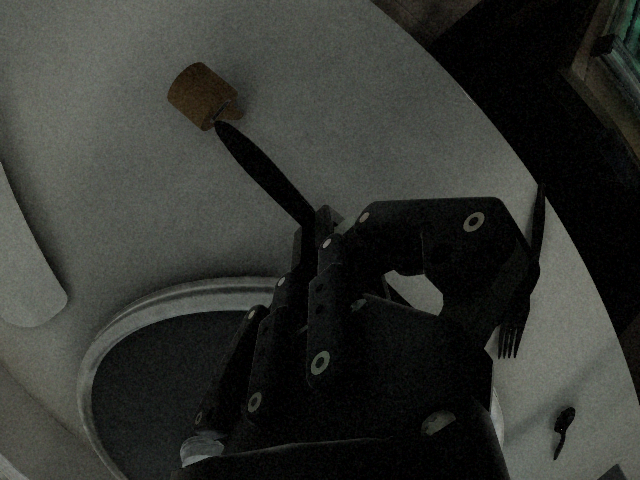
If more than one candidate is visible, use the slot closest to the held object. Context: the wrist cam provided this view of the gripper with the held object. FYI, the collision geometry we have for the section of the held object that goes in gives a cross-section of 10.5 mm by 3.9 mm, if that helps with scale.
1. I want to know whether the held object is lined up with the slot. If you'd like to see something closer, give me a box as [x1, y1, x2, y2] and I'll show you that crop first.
[170, 80, 270, 180]
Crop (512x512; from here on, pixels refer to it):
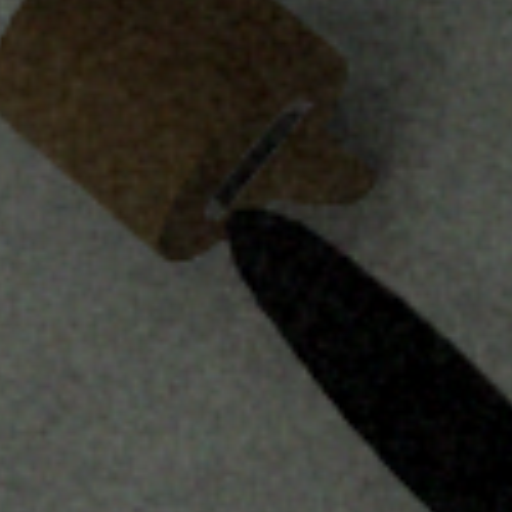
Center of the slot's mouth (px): (255, 159)
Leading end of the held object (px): (233, 213)
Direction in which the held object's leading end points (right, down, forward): [-0.69, -0.70, -0.19]
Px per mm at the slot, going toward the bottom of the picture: 10.0
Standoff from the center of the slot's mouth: 4 mm
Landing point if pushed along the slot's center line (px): (208, 192)

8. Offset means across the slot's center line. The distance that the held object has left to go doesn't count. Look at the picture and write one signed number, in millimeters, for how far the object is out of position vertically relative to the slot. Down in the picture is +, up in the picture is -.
+6 mm

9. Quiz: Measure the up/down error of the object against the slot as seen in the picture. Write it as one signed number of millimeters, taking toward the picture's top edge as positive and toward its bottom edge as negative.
-6 mm

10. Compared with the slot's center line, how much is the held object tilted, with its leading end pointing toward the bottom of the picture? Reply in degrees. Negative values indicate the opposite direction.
-4.0

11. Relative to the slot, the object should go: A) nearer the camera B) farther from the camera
B

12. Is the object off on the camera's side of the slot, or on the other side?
the camera's side
